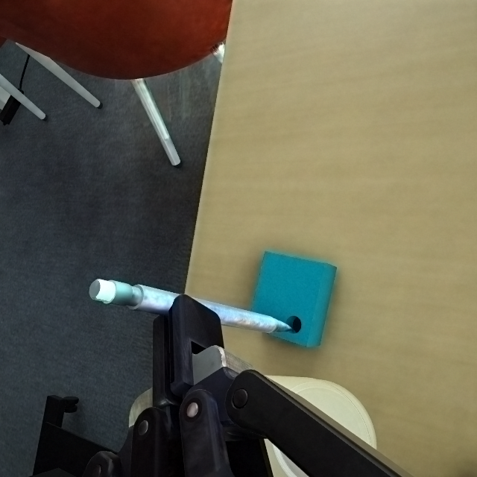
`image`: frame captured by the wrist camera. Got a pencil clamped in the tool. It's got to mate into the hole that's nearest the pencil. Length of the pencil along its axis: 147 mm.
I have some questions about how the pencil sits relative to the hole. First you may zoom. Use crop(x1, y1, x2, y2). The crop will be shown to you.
crop(230, 290, 330, 390)
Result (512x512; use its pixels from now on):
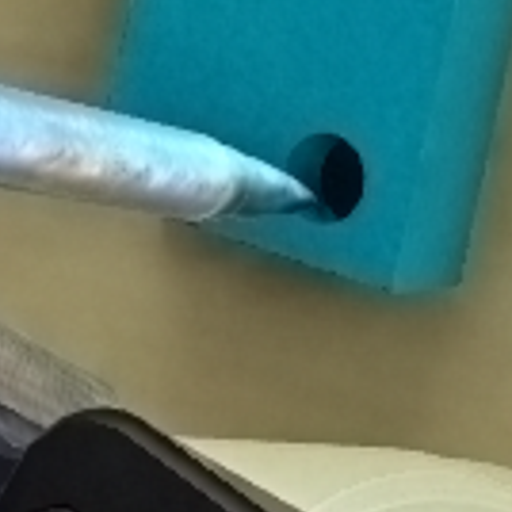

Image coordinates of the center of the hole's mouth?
(323, 178)

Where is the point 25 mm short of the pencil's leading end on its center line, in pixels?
(220, 180)

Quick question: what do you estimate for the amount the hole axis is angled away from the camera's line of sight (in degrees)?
24

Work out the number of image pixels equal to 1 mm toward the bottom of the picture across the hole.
8.7

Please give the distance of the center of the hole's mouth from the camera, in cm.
25.4 cm

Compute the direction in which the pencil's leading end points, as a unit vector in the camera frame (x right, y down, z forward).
[0.52, 0.28, 0.81]

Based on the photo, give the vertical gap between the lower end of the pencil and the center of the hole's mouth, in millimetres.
1.4

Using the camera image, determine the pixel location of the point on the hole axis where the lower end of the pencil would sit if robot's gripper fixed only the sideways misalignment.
(318, 178)

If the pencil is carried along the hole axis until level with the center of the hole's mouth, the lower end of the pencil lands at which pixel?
(320, 202)

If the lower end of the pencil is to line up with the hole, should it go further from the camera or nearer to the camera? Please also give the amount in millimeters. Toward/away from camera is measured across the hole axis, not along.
0.4 mm nearer

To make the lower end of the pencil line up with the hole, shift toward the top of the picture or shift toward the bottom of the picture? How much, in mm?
2.8 mm up

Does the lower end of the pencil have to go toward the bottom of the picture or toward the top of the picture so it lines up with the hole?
Up

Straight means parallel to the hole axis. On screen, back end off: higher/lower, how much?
Higher, 5°

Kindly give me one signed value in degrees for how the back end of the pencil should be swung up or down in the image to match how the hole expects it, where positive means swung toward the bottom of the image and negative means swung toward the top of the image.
+5°
